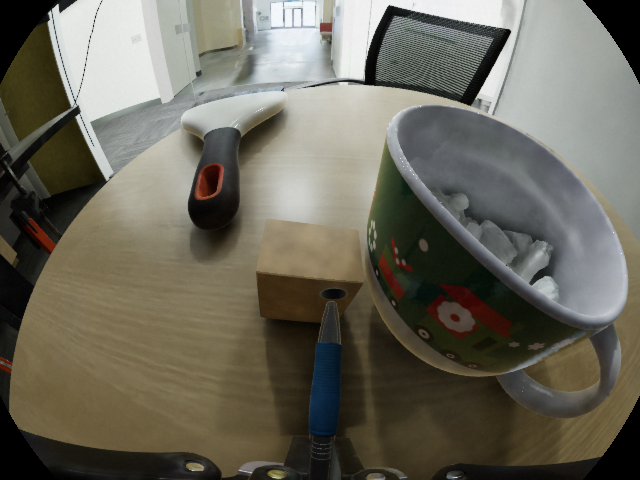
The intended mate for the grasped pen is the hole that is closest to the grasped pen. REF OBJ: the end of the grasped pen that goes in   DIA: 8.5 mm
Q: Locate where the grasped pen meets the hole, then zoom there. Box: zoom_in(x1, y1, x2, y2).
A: zoom_in(270, 250, 390, 370)
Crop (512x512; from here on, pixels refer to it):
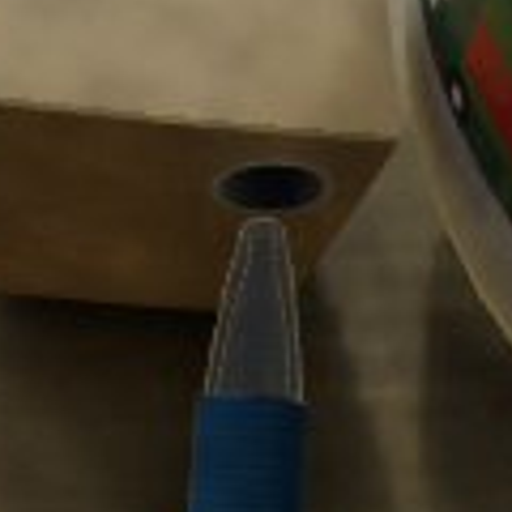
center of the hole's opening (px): [272, 188]
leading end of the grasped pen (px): [263, 222]
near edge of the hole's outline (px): [271, 164]
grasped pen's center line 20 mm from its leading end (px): [248, 431]
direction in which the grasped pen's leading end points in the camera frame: [0.08, -0.88, 0.47]
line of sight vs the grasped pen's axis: 77 degrees
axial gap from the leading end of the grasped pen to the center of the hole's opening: 1.7 mm
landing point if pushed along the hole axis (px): [263, 206]
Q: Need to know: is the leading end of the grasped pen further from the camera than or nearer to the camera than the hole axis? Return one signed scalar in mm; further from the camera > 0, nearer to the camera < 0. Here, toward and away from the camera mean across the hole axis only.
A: 3.9
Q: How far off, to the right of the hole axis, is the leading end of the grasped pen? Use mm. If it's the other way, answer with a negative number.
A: -0.8
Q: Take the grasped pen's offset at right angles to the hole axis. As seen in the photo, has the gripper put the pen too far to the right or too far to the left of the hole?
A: It has put it too far to the left.
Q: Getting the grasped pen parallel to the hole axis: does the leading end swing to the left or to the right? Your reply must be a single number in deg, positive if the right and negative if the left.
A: -5
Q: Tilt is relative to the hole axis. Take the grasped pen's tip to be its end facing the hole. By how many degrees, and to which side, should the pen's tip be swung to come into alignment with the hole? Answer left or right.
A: 5 degrees, left
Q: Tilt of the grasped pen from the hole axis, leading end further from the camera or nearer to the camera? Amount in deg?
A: nearer, 11 degrees
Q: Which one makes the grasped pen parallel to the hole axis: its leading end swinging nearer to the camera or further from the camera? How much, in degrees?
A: further, 11 degrees
